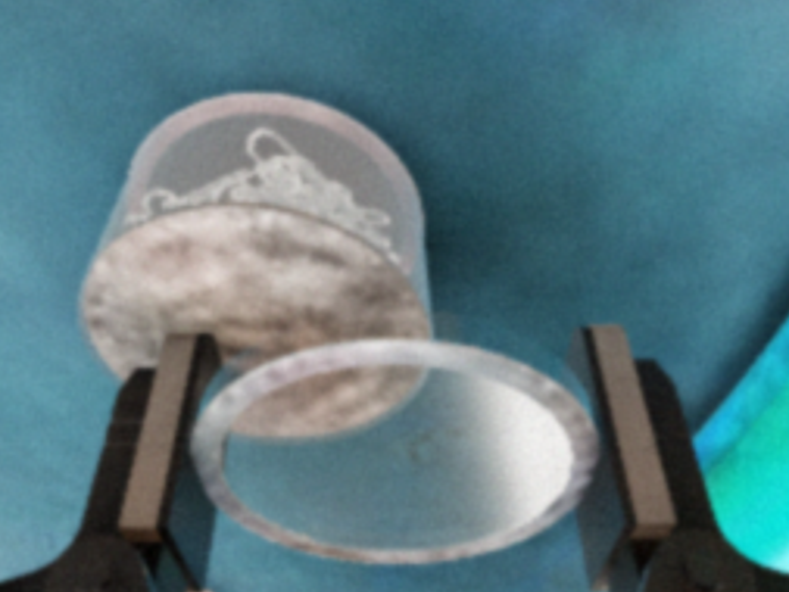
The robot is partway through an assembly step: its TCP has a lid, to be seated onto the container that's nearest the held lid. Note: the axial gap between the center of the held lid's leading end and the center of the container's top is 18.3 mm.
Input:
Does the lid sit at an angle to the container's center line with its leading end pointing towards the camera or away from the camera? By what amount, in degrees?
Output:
1 degree away
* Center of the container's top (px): [259, 343]
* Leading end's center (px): [393, 444]
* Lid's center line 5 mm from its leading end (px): [393, 472]
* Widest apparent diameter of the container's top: 358 px
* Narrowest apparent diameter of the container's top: 232 px
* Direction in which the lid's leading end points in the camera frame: [0.02, -0.82, 0.58]
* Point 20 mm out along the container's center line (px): [245, 442]
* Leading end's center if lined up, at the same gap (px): [246, 432]
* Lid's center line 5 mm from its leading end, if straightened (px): [393, 472]
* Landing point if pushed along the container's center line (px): [394, 355]
